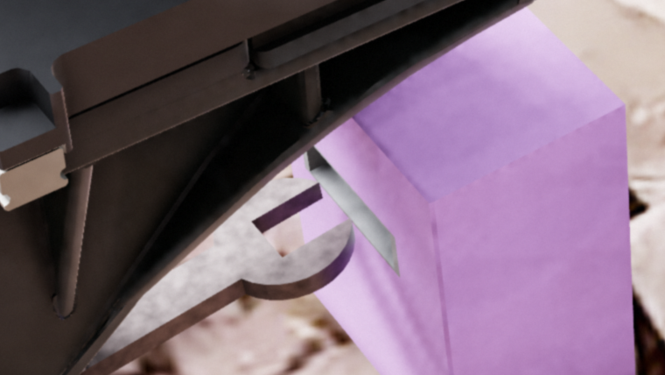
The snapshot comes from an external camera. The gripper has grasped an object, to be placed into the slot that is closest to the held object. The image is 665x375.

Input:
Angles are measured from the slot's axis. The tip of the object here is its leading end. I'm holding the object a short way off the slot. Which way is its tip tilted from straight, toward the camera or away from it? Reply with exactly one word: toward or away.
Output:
toward

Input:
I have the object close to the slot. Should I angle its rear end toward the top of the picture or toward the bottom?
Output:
Top

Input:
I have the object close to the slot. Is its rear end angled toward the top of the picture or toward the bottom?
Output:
Bottom

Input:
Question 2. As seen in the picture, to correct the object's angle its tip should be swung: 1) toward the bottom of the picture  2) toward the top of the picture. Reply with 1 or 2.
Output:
1
